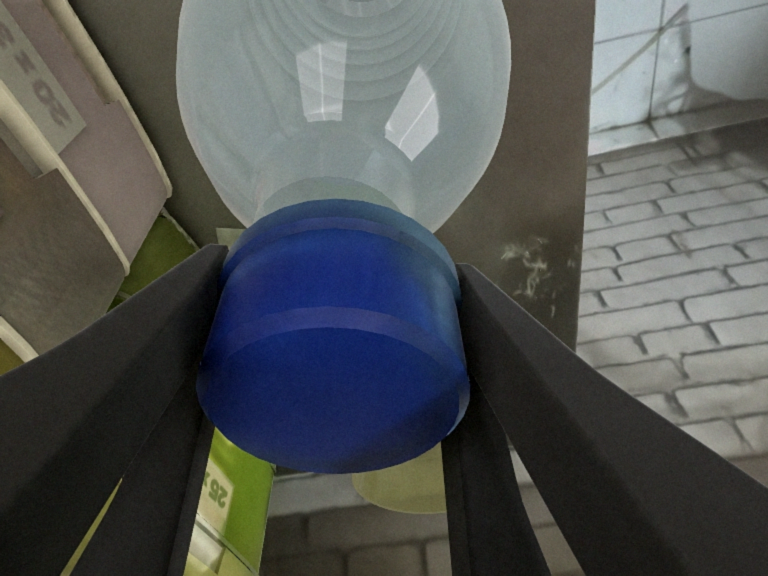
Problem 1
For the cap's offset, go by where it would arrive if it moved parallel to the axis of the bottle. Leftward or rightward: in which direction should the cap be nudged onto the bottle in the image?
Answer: Leftward
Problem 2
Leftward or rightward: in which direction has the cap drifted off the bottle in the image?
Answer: Rightward
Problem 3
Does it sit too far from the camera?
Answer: Yes.
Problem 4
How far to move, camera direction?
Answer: 1.7 mm toward the camera.
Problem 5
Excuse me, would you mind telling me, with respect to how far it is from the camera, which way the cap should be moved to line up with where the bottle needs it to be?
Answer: Nearer the camera
